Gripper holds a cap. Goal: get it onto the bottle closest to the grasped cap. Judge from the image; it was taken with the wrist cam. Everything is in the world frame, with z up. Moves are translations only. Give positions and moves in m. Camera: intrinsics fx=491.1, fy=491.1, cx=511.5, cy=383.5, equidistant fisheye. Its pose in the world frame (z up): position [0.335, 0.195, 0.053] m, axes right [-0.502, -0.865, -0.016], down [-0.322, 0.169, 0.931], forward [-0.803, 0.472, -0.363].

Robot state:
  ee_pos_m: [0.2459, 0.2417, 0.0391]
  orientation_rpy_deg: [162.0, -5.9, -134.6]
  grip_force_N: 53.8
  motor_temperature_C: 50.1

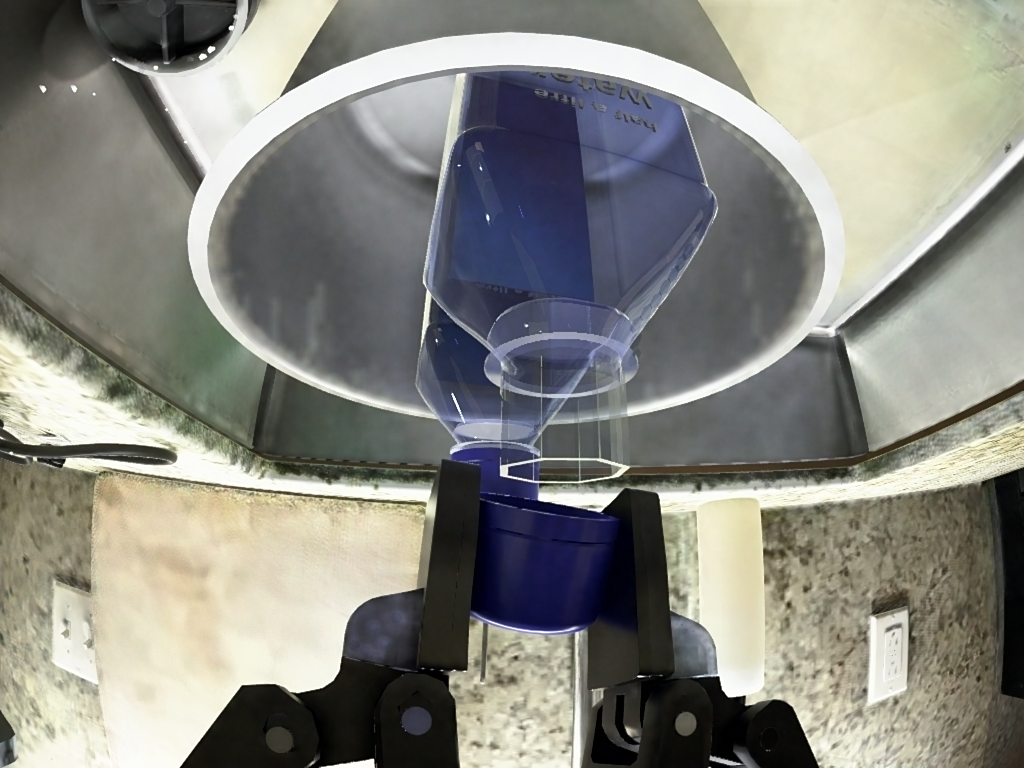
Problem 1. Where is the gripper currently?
[0.2459, 0.2417, 0.0391]
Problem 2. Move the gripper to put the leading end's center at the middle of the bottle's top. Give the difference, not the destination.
[0.0013, -0.0054, -0.0062]
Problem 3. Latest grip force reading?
53.8 N
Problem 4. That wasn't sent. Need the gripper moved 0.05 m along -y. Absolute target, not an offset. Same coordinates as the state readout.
[0.2459, 0.1917, 0.0391]
